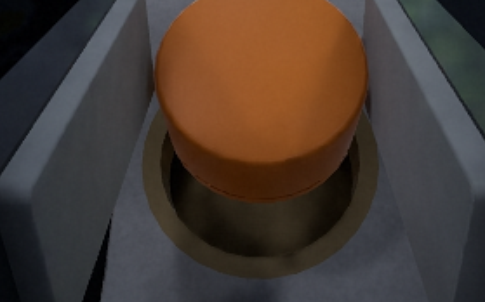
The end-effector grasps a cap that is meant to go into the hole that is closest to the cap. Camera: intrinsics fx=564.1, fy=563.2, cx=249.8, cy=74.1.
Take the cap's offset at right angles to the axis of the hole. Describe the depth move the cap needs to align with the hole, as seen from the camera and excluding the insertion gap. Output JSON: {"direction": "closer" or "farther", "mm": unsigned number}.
{"direction": "closer", "mm": 4}
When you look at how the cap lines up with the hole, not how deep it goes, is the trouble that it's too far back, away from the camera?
Yes
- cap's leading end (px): [261, 113]
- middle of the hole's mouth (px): [259, 155]
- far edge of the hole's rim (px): [255, 68]
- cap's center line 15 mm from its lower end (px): [261, 71]
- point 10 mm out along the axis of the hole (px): [258, 134]
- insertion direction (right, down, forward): [0.03, 0.48, 0.88]
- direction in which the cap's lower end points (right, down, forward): [0.02, 0.48, 0.87]
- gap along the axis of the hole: 11 mm
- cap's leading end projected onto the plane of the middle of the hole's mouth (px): [262, 136]
